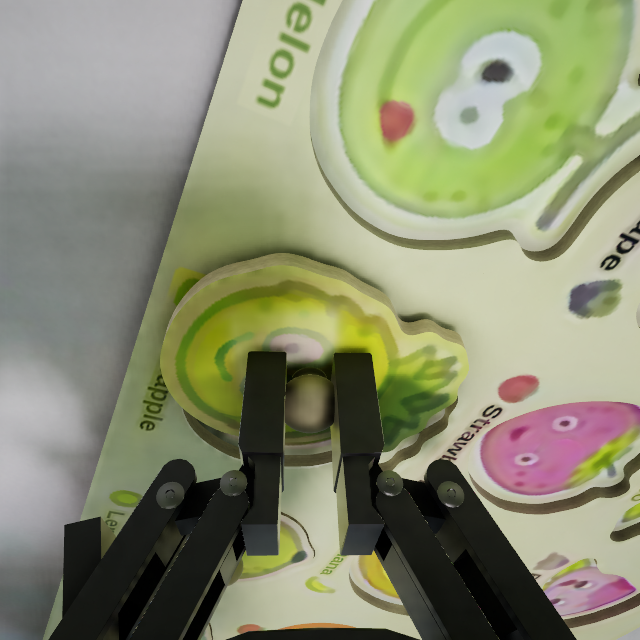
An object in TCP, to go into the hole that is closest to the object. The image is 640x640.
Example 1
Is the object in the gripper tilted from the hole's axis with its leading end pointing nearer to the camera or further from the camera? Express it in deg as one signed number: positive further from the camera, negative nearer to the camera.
-1.1

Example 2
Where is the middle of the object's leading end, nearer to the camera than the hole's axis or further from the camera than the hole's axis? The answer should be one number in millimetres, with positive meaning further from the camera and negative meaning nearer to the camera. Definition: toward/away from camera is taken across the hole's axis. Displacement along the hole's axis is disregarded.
-17

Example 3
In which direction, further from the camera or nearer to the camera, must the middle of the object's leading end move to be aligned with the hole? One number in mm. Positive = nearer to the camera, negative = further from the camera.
-17
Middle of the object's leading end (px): (315, 364)
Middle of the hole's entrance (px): (320, 409)
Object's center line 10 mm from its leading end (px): (317, 400)
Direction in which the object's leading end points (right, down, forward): [-0.03, -0.65, 0.75]
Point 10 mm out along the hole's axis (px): (322, 443)
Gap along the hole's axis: 2 mm
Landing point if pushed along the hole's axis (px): (315, 358)
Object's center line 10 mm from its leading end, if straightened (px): (318, 399)
